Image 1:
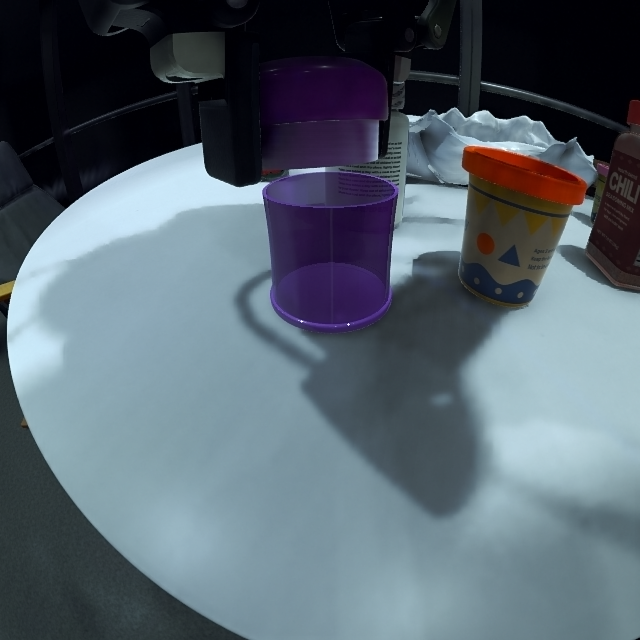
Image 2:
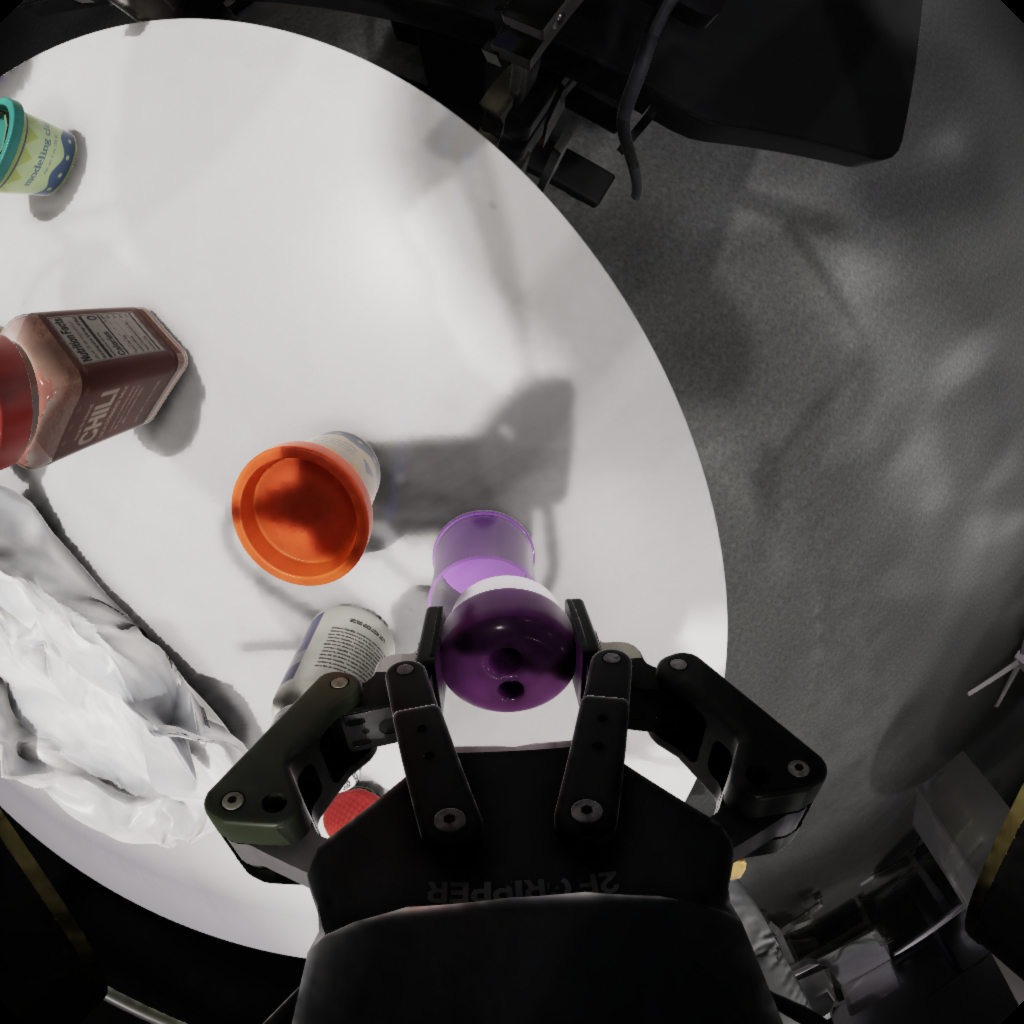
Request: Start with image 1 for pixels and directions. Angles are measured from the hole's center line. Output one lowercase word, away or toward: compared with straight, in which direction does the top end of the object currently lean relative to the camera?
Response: away

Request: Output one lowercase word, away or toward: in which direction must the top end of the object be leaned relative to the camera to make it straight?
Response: toward

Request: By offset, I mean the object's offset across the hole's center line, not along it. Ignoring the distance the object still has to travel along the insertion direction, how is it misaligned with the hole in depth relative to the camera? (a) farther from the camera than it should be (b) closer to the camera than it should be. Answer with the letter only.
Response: b

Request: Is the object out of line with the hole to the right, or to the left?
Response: left

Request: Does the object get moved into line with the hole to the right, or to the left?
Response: right

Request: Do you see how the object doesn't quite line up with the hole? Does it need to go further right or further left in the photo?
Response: It needs to go further right.

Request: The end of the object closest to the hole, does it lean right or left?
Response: It leans right.

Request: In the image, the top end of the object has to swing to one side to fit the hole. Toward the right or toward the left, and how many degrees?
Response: Toward the right, 2°

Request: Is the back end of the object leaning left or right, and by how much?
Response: Left, 2°
